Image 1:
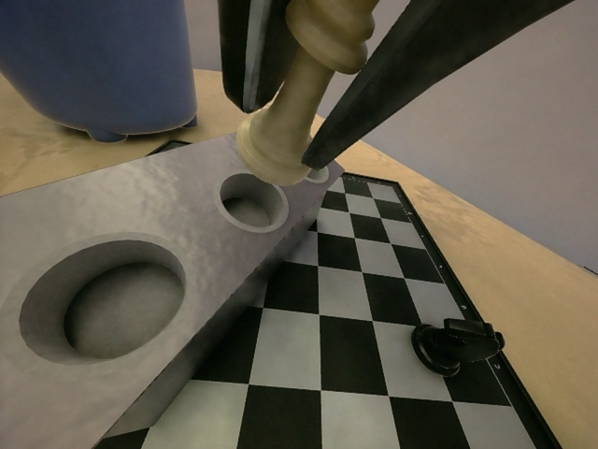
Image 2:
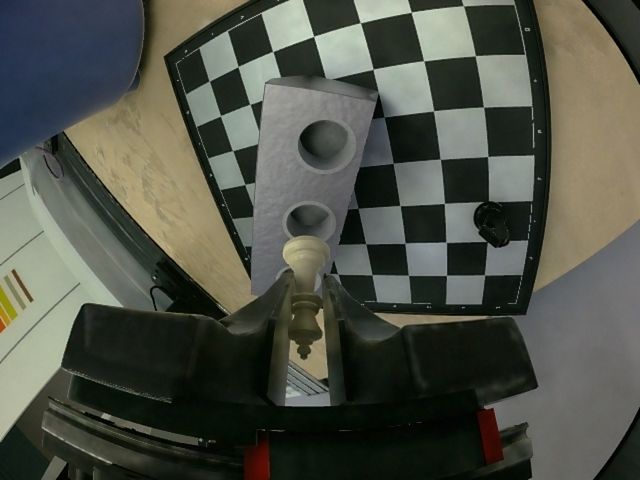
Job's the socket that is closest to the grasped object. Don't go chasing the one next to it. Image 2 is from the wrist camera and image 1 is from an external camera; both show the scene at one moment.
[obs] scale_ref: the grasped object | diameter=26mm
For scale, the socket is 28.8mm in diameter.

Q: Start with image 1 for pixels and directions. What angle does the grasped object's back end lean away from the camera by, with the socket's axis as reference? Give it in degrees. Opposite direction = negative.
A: -10
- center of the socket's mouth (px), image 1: (254, 198)
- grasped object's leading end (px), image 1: (275, 153)
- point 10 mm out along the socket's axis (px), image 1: (262, 184)
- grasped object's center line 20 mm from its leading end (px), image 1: (300, 98)
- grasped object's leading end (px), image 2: (306, 250)
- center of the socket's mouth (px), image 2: (309, 224)
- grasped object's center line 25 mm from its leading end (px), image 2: (305, 289)
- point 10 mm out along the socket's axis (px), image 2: (308, 233)
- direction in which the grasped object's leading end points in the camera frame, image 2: [-0.01, -0.75, 0.67]
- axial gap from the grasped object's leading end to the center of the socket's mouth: 25.6 mm
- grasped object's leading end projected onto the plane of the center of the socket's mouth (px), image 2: (307, 224)
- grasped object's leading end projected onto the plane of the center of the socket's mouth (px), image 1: (252, 197)
